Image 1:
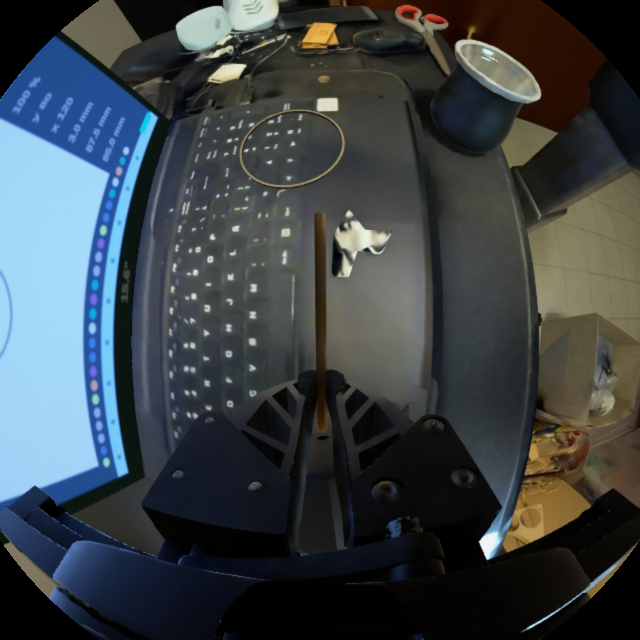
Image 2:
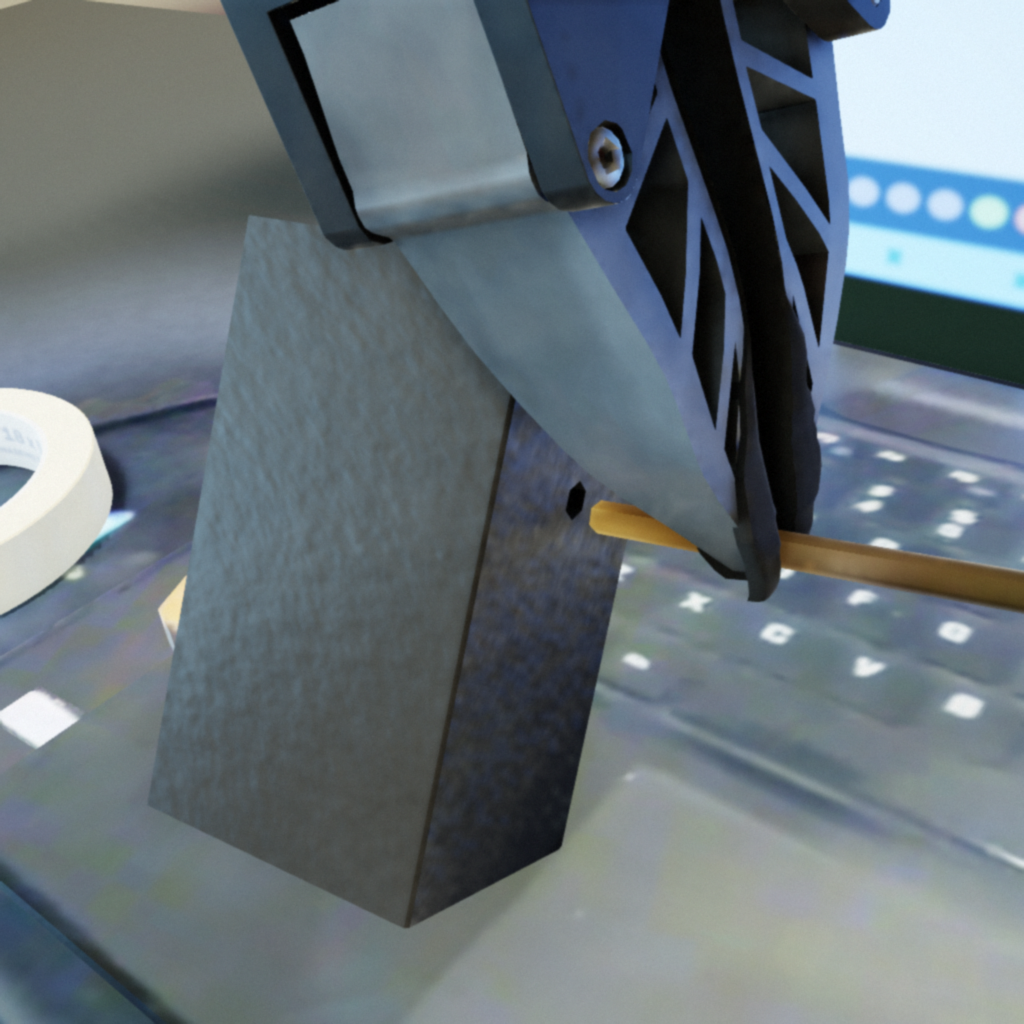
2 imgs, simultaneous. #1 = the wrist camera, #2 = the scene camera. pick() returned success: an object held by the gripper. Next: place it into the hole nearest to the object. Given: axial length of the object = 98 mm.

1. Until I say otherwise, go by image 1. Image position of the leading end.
(321, 429)

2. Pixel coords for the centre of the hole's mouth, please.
(323, 437)

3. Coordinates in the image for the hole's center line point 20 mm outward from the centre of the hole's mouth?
(318, 398)

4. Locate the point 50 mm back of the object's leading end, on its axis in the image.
(320, 326)

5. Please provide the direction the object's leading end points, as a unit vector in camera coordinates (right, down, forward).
[0.01, 0.99, 0.14]

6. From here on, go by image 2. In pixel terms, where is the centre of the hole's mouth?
(575, 500)

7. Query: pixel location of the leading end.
(598, 516)

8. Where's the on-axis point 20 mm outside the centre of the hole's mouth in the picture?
(704, 533)

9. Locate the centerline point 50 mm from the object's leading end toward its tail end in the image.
(939, 577)

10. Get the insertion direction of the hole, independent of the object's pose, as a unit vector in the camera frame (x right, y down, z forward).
[-0.85, -0.23, 0.48]

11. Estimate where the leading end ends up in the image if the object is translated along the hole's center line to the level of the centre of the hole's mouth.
(577, 511)

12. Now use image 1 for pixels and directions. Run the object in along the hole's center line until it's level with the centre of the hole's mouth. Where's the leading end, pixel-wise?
(322, 436)

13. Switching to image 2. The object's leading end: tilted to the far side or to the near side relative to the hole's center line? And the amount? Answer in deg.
far side, 11.3°

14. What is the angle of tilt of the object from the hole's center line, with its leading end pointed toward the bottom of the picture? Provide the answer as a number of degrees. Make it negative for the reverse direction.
3.7

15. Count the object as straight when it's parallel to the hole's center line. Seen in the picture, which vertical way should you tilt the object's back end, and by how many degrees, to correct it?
Down, 3.7°

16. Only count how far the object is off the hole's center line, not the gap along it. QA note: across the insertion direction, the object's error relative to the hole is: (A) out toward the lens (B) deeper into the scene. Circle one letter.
B

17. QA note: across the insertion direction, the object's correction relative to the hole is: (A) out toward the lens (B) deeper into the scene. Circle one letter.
A

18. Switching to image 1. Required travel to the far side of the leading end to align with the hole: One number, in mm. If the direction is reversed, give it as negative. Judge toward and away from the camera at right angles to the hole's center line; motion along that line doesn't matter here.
-2.0

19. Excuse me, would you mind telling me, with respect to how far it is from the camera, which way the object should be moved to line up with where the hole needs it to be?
Nearer the camera
